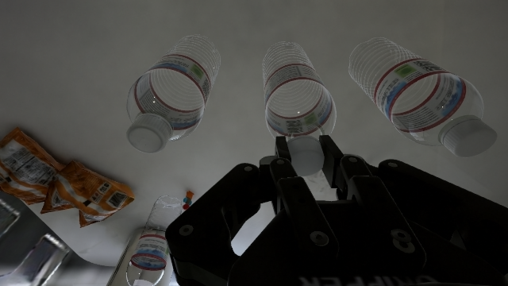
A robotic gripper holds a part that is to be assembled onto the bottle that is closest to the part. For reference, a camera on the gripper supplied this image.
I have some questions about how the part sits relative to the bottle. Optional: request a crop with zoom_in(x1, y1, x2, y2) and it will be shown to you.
zoom_in(250, 110, 350, 210)
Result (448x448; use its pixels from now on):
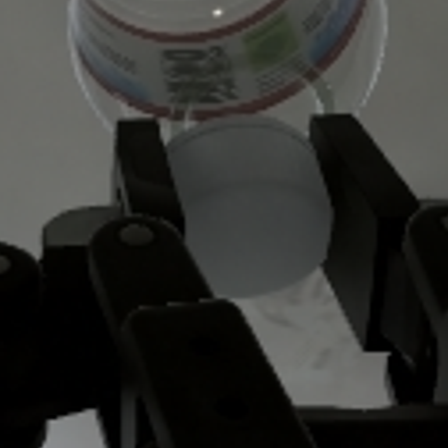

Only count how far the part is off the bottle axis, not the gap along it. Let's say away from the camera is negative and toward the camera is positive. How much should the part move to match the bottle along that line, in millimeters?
-3 mm

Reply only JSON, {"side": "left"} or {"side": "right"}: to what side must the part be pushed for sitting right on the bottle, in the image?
{"side": "right"}

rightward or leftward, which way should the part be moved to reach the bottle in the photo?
rightward
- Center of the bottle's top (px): (252, 124)
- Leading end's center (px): (231, 180)
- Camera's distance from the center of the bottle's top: 18.4 cm
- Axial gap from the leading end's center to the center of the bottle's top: 1.6 cm
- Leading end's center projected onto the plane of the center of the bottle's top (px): (216, 122)
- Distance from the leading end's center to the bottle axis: 0.7 cm
